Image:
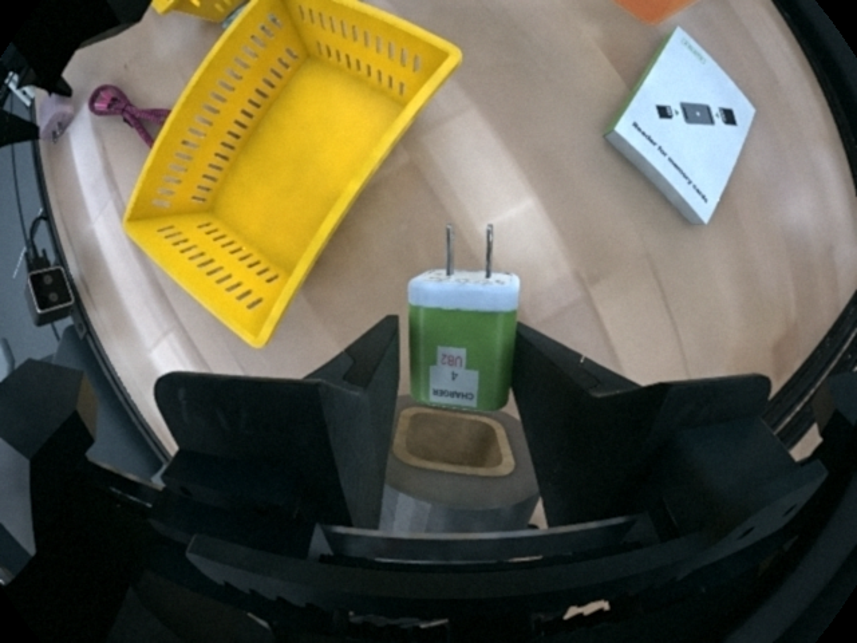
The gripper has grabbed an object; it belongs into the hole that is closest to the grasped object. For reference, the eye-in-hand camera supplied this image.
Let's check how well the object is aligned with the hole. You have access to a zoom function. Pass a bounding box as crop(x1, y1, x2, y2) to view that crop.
crop(280, 160, 630, 510)
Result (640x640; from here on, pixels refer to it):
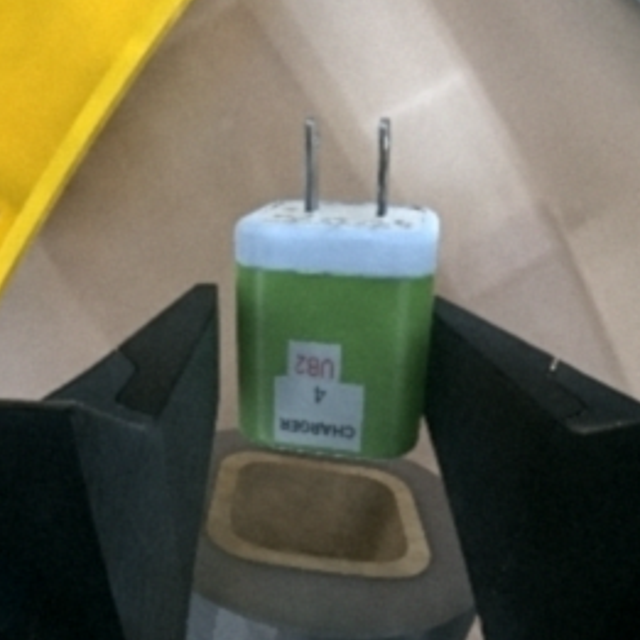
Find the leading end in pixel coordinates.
[335, 418]
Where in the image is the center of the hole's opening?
[318, 507]
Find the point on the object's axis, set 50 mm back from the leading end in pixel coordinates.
[345, 152]
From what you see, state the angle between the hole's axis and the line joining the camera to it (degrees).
59 deg
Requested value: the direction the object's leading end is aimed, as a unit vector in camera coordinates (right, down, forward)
[0.00, 0.96, 0.28]
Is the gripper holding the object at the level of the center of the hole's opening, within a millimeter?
no
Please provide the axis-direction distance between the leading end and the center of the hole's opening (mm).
20.6 mm
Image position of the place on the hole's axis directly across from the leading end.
[339, 418]
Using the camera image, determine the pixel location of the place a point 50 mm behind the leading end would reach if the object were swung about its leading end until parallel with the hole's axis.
[387, 156]
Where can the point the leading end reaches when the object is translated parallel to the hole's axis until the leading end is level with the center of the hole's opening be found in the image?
[315, 508]
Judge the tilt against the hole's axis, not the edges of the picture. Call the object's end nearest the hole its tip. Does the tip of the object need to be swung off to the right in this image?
No.
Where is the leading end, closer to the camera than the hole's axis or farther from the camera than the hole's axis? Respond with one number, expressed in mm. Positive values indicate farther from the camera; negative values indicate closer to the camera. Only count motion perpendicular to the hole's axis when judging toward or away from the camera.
-0.4
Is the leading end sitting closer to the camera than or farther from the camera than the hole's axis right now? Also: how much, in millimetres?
closer, 0.4 mm
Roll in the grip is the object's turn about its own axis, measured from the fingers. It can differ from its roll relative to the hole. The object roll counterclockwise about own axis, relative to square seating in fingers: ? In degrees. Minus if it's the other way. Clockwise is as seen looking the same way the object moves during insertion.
-14
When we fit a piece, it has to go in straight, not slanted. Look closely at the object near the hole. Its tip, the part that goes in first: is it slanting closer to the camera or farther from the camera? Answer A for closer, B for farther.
B
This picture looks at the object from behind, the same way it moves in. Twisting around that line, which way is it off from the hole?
Clockwise.
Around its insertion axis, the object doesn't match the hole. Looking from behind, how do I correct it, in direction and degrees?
Counter-clockwise by 13°
